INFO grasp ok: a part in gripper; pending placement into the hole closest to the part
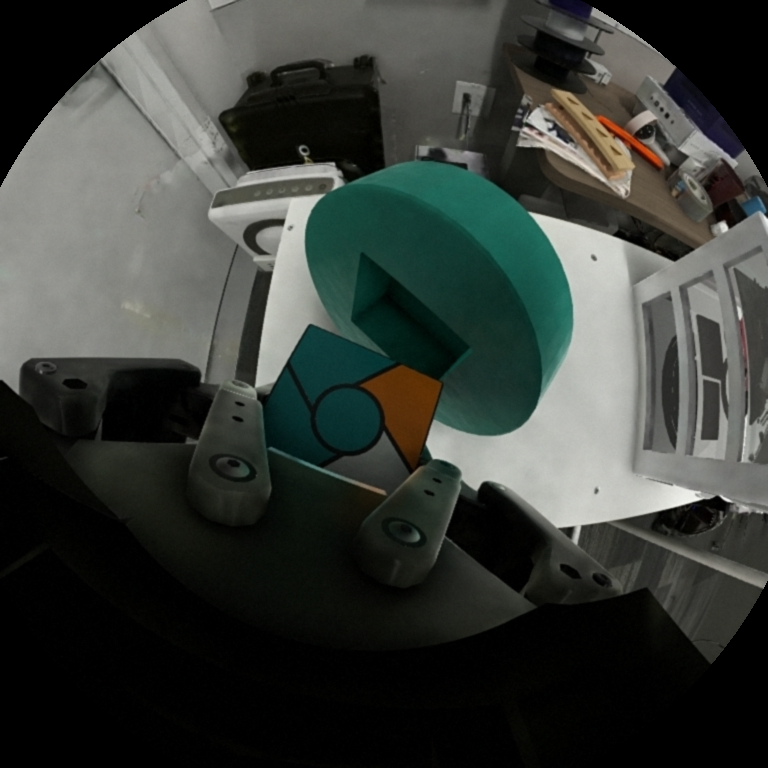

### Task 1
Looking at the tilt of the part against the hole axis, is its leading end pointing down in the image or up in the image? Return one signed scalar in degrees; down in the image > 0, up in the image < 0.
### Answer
-21

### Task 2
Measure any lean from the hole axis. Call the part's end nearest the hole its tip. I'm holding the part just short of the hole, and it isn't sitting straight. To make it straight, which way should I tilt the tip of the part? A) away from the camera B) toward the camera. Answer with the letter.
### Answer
B

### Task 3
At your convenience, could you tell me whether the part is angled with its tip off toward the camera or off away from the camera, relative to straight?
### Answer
Away

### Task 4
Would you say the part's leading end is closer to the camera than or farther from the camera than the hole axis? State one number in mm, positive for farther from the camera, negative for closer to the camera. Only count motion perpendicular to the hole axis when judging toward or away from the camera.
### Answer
3

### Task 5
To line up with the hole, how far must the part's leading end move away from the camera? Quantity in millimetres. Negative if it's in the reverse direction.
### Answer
-3

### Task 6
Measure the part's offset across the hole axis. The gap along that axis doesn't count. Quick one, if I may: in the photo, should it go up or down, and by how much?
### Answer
Up, 6 mm

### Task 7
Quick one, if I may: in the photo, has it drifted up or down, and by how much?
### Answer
Down, 6 mm
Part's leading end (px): (365, 379)
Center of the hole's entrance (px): (399, 331)
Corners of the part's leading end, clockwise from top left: (309, 321), (445, 381), (403, 418), (309, 377)
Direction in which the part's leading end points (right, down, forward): [0.34, -0.84, 0.42]
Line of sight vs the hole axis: 62°
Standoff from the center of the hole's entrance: 28 mm
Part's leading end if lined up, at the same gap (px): (358, 368)
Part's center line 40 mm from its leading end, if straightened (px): (301, 438)
